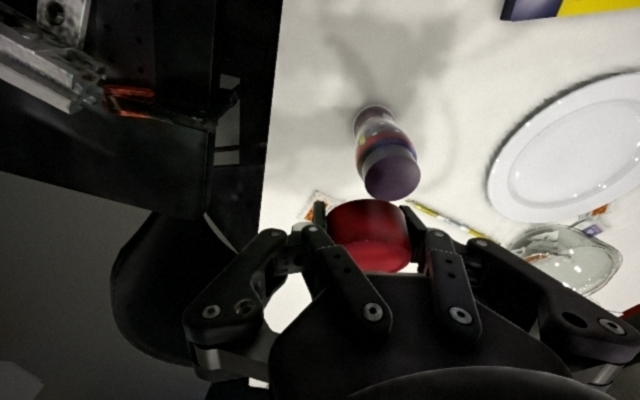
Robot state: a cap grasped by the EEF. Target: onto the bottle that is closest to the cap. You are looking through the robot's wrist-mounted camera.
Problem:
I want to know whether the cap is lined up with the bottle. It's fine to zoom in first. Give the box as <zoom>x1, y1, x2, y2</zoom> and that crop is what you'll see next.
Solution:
<zoom>280, 80, 490, 290</zoom>
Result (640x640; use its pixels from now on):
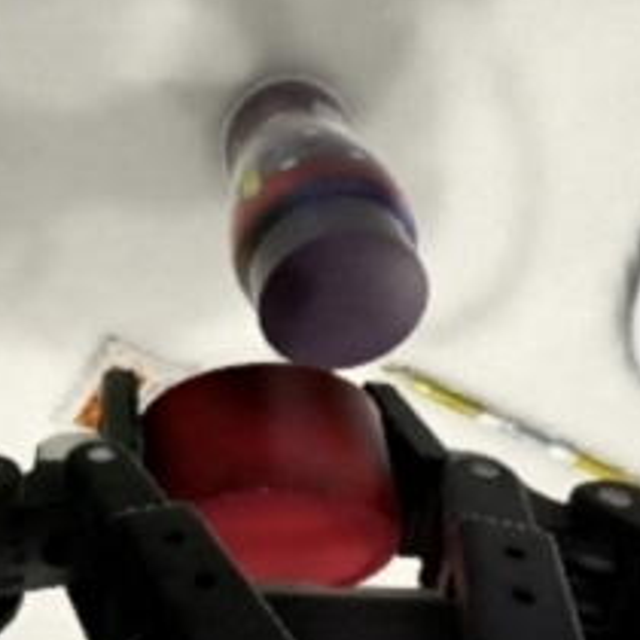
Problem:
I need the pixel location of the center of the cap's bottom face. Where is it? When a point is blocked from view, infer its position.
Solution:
(253, 437)
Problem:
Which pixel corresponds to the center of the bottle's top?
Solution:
(342, 306)
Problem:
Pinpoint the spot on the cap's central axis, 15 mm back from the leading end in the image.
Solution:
(258, 498)
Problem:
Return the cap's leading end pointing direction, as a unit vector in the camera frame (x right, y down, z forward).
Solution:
[0.05, -0.77, 0.64]
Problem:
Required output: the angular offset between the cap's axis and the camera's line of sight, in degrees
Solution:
56 degrees
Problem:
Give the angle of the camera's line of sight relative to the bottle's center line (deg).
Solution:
36 degrees
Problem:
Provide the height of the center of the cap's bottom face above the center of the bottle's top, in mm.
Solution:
39.7 mm
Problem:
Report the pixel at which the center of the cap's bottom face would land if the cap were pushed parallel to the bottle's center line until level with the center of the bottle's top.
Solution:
(236, 330)
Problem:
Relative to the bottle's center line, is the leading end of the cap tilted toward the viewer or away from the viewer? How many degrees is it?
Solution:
Toward, 11 degrees
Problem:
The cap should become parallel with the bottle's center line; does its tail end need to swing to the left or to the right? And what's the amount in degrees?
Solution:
Right, 5 degrees
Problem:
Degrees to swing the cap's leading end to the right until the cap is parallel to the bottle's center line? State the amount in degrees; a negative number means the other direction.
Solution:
-5
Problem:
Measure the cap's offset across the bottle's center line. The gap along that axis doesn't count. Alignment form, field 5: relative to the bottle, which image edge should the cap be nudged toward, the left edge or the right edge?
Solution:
Right edge
